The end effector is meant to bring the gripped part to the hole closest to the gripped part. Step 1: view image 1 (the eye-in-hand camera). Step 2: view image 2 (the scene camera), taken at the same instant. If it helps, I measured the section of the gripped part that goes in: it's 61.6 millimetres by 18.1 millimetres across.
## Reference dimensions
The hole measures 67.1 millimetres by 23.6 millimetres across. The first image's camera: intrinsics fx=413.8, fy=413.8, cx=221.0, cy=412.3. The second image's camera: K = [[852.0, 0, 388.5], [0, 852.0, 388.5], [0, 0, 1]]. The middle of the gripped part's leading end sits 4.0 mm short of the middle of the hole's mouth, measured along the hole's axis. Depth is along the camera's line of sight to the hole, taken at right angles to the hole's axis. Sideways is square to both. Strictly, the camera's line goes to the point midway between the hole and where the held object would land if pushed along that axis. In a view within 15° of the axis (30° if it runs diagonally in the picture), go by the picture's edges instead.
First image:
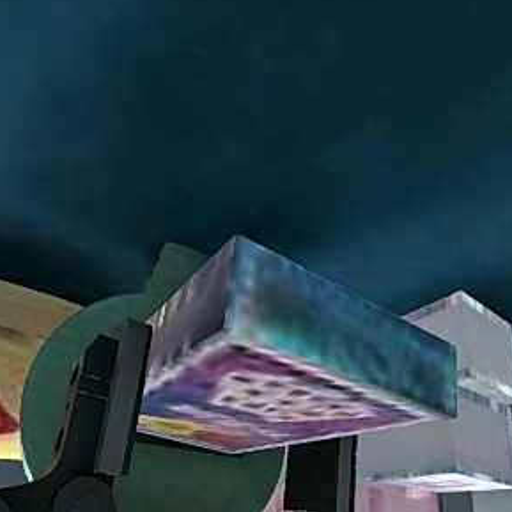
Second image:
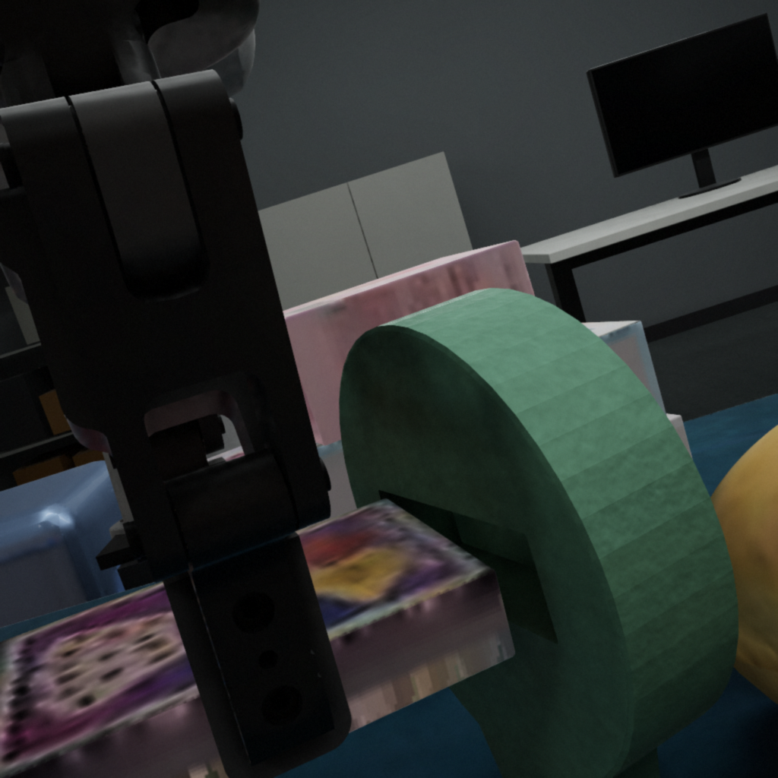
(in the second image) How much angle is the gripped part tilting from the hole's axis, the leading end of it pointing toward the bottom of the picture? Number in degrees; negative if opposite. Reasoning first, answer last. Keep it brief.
Leading end at [445, 563]
50 mm back along its center line: [228, 652]
If it were straight, that would be at [237, 670]
The difference has a component of 20.1 px toward the top of the picture
At about 5.09 px/mm, that's 20.1 / 5.09 = 3.9 mm
Its rear end leans asin(3.9 / 50) = 4° that way, so its leading end points toward the bottom of the picture
Final answer: 4
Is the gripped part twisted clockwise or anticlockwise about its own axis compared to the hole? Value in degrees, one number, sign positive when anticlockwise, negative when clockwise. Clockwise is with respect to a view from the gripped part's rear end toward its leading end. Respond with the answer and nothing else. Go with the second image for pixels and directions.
-3
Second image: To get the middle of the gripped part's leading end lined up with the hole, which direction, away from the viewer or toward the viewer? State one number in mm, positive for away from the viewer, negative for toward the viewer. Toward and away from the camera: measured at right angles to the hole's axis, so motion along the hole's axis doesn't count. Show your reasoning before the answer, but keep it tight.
The second image: leading end at [445, 563], hole at [454, 555]
The first image: leading end at [169, 416], hole at [171, 418]
Let g be the gap along the axis, d the offset away from the second image's camera, and s the offset downward in the second image
s ≈ 0.5 mm
In the second image it looks 2.7 mm out along the axis: 0.92 g + 0.39 d = 2.7
In the first image it looks -0.5 mm out along the axis: 0.39 g + 0.87 d + 0.3 s = -0.5
Solving: g = 4.0 mm, d = -2.5 mm
Final answer: 2.5
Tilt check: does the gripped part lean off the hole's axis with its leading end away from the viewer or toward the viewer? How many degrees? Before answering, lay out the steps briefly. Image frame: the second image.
If it were straight, the gripped part would be seen about 68° from end-on
It's seen about 72° from end-on
Its rear end leans 72 - 68 = 4° away from the viewer, so its leading end points toward the viewer
Final answer: Toward, 4°
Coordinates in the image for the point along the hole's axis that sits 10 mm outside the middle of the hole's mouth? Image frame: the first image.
[180, 412]
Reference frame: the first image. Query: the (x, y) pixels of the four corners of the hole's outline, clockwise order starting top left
[90, 372], [246, 405], [244, 459], [80, 433]
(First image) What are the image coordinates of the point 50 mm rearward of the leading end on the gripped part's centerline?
[240, 387]
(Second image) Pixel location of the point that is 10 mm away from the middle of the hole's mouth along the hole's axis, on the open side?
[417, 574]
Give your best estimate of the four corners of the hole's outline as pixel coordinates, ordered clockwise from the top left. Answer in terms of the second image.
[377, 489], [525, 533], [559, 645], [404, 571]
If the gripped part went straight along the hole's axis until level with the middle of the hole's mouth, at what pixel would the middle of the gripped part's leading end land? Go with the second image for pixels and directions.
[459, 555]
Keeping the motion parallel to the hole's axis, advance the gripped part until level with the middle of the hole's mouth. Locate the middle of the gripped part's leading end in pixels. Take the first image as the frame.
[165, 418]
